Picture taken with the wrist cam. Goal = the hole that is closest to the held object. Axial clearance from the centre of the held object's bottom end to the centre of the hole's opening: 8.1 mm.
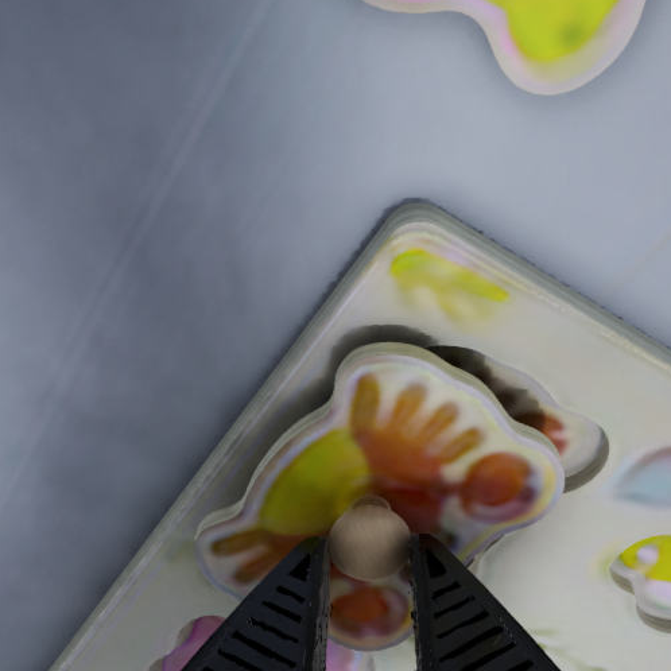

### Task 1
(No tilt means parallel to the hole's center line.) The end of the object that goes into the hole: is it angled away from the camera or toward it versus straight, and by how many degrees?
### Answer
Away from the camera, 8°
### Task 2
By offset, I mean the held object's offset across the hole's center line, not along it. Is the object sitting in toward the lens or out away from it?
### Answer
in
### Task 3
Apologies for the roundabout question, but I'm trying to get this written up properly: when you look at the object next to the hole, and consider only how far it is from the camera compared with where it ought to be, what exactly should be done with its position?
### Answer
Move it farther from the camera
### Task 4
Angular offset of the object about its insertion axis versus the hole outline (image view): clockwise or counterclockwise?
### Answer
clockwise
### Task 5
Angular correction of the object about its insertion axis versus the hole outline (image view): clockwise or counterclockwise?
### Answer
counterclockwise
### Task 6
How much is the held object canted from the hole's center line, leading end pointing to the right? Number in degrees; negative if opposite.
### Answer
-1
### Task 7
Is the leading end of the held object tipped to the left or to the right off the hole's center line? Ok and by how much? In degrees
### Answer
1 deg left
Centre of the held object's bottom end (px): (377, 506)
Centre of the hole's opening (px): (431, 489)
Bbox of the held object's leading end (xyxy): [199, 342, 560, 636]
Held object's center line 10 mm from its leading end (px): (377, 547)
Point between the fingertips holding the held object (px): (369, 544)
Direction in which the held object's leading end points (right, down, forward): [-0.02, -0.53, 0.85]
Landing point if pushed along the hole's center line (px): (377, 471)
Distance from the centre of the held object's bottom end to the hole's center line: 10.8 mm
